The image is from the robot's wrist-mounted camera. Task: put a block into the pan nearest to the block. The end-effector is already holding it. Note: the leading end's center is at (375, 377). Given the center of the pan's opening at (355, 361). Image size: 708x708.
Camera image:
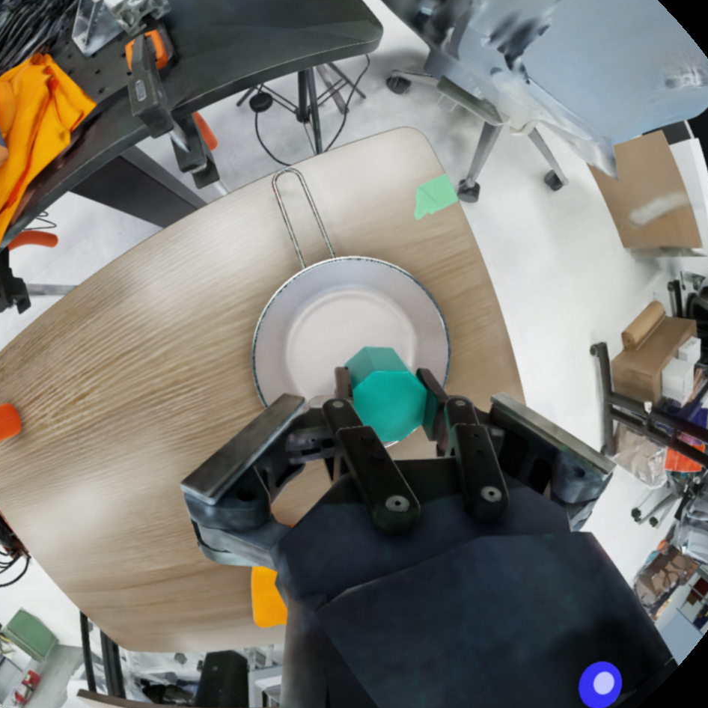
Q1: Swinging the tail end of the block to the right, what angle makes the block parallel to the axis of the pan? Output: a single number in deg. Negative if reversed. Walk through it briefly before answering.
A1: Leading end at (375, 377)
30 mm back along its center line: (384, 398)
If it were straight, that would be at (388, 391)
The difference has a component of 2.8 px to the left
At about 1.96 px/mm, that's 2.8 / 1.96 = 1.4 mm
Its tail end leans asin(1.4 / 30) = 3° that way, so its leading end points to the right
Answer: 3
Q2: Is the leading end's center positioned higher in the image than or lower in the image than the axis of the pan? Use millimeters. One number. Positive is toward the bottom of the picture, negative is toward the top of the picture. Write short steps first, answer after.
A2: Leading end at (375, 377), pan at (355, 361)
Gap along the axis ≈ 28.9 mm
Pushed straight in, it lands at (367, 366)
Its miss has a component of 5.2 px toward the bottom of the picture
Scale that way ≈ 1.49 px/mm
Offset = 5.2 / 1.49 = 3.5 mm
Answer: 3.5
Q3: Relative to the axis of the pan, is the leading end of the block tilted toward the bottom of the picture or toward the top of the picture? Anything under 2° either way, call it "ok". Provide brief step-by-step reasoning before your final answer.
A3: Leading end at (375, 377)
30 mm back along its center line: (384, 398)
If it were straight, that would be at (388, 391)
The difference has a component of 6.7 px toward the bottom of the picture
At about 1.94 px/mm, that's 6.7 / 1.94 = 3.5 mm
Its tail end leans asin(3.5 / 30) = 7° that way, so its leading end points toward the top of the picture
Answer: up
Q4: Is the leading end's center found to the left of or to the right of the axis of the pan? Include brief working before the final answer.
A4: Leading end at (375, 377), pan at (355, 361)
Gap along the axis ≈ 28.9 mm
Pushed straight in, it lands at (367, 366)
Its miss has a component of 12.0 px to the right
Scale that way ≈ 1.5 px/mm
Offset = 12.0 / 1.5 = 8.0 mm
Answer: right
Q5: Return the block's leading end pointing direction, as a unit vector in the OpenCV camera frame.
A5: [0.02, -0.26, 0.97]
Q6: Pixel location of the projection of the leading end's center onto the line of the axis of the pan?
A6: (362, 371)
